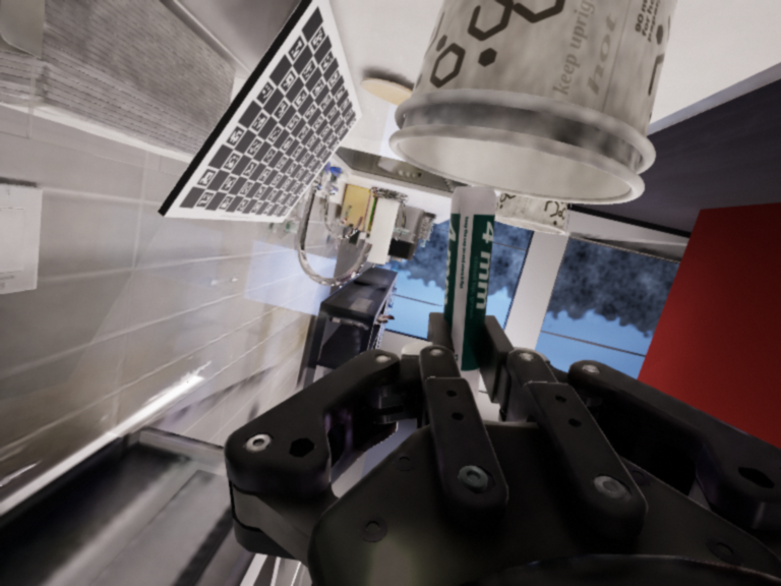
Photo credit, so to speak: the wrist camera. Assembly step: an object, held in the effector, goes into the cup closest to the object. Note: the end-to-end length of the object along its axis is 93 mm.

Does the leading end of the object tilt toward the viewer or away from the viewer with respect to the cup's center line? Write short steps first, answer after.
If it were straight, the object would be seen about 82° from end-on
It's seen about 87° from end-on
Its tail end leans 87 - 82 = 5° away from the viewer, so its leading end points toward the viewer
Answer: Toward
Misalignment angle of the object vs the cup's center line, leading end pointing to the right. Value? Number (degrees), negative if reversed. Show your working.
Leading end at (474, 187)
50 mm back along its center line: (464, 308)
If it were straight, that would be at (442, 307)
The difference has a component of 21.6 px to the right
At about 2.39 px/mm, that's 21.6 / 2.39 = 9.0 mm
Its tail end leans asin(9.0 / 50) = 10° that way, so its leading end points to the left
Answer: -10
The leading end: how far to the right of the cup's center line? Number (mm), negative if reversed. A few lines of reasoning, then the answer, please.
Leading end at (474, 187), cup at (504, 174)
Gap along the axis ≈ 6.0 mm
Pushed straight in, it lands at (478, 172)
Its miss has a component of 25.2 px to the left
Scale that way ≈ 2.64 px/mm
Offset = 25.2 / 2.64 = 9.5 mm
Answer: -9.5
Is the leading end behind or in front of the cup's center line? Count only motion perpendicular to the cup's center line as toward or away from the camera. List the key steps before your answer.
Leading end at (474, 187), cup at (504, 174)
Gap along the axis ≈ 6.0 mm
Pushed straight in, it lands at (478, 172)
Its miss has a component of 2.8 px away from the viewer
Scale that way ≈ 0.51 px/mm
Offset = 2.8 / 0.51 = 5.5 mm
Answer: Behind
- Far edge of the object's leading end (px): (474, 188)
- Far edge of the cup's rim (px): (496, 190)
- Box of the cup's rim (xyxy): [395, 136, 631, 201]
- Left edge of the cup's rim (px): (397, 152)
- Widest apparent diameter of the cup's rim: 239 px
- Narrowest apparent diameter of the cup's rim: 48 px
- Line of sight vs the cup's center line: 79°
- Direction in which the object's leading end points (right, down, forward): [0.03, -0.97, -0.22]
